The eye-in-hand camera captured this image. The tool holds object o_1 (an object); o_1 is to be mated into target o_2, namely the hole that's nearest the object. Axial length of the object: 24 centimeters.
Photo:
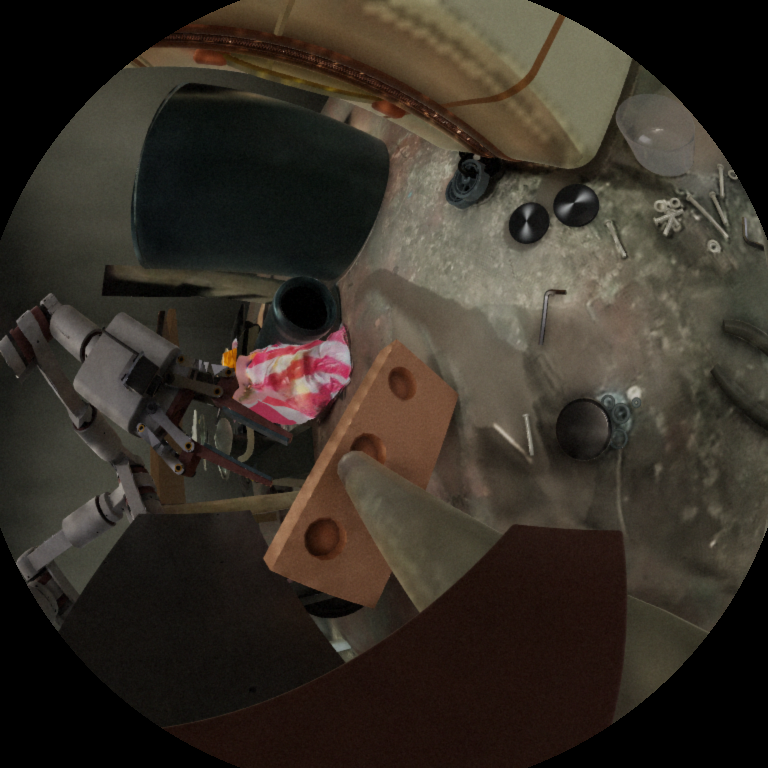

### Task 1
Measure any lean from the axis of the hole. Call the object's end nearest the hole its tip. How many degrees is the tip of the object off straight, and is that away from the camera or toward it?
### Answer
18°, away from the camera
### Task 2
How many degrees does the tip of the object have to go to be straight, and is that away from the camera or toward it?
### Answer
18°, toward the camera
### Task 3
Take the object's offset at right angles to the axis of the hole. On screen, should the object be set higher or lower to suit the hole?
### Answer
higher
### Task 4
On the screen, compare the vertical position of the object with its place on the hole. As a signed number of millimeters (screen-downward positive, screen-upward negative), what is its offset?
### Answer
+9.9 mm
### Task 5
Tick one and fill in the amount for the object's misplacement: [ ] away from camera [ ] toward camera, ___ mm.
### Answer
Toward camera, 17.9 mm
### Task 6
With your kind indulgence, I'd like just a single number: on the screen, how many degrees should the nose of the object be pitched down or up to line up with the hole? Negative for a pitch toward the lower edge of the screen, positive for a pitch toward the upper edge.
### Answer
-13°
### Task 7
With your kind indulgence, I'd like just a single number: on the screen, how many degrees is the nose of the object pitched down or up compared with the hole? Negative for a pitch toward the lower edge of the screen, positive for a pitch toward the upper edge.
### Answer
+13°
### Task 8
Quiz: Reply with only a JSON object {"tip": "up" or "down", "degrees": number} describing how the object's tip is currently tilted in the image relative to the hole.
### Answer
{"tip": "up", "degrees": 13}
